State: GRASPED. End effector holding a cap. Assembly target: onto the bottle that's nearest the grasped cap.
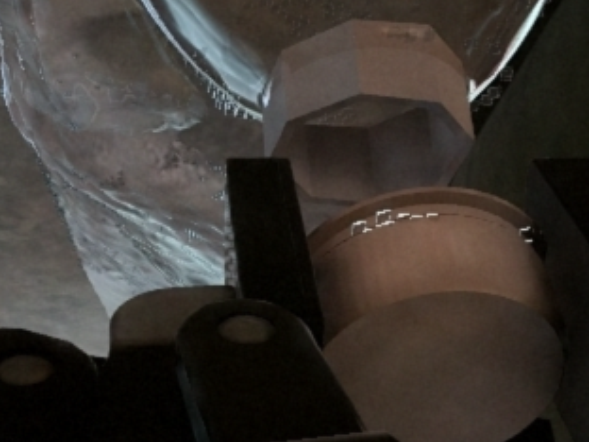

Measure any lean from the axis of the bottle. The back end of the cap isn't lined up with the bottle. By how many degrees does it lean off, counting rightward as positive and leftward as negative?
+7°

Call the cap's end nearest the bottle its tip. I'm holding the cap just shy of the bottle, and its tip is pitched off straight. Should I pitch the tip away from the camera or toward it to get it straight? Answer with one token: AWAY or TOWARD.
TOWARD

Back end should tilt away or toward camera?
away

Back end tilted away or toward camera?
toward

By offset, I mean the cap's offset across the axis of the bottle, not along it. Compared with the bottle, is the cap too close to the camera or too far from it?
Too close

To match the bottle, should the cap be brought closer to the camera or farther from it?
Farther

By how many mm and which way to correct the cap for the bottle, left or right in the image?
3 mm left

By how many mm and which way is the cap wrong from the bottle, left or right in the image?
3 mm right

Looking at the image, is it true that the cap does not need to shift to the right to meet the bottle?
Yes
